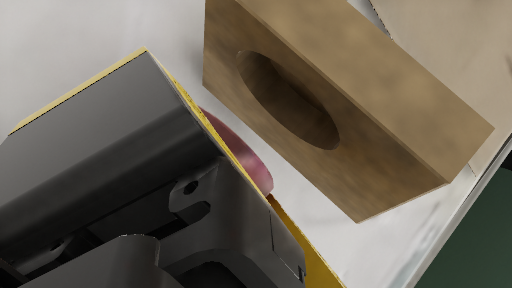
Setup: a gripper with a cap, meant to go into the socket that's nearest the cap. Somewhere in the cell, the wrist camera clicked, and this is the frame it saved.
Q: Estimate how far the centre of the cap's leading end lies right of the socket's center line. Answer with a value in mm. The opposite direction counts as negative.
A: -3
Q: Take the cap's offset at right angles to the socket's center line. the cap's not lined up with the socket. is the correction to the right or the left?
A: to the right
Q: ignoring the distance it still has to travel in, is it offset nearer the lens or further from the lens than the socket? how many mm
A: further from the lens, 5 mm
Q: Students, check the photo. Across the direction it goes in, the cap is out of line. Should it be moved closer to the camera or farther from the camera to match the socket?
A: Closer
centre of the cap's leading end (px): [229, 144]
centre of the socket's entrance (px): [286, 101]
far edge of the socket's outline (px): [271, 116]
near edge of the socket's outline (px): [303, 84]
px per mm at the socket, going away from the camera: 1.3
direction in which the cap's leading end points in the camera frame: [0.66, -0.71, 0.23]
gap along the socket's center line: 17 mm
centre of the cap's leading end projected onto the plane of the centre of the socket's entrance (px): [273, 98]
